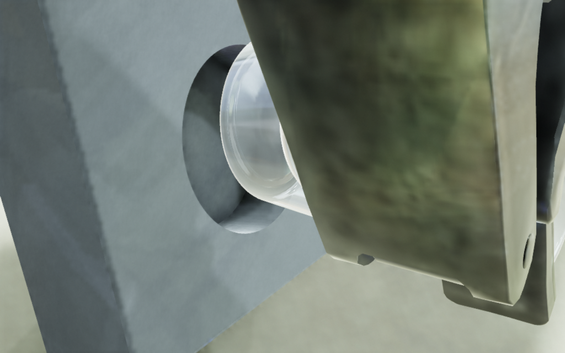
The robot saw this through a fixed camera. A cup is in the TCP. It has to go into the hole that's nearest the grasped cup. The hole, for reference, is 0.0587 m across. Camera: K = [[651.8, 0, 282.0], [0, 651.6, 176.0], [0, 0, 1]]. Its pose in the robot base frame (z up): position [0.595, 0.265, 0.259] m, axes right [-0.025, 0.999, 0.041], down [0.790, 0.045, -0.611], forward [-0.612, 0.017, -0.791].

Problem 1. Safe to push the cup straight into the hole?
No. Tilt the cup's tail end 3° up in the image, pivoting on its leading end. Move the cup 6.1 mm down in the image and 1.4 mm toward the camera. Then push it straight in.

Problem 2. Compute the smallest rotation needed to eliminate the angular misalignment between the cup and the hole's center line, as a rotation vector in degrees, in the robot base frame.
[1, -2, 3]

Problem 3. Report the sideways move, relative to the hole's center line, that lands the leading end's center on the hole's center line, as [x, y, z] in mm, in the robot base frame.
[5.3, -0.3, -3.3]
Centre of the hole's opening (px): [249, 139]
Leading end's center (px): [273, 118]
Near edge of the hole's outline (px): [182, 144]
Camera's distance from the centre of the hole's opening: 20.5 cm
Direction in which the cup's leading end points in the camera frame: [-0.79, -0.06, 0.60]
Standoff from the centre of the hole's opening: 8.9 mm
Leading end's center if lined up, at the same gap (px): [271, 138]
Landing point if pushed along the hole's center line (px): [251, 119]
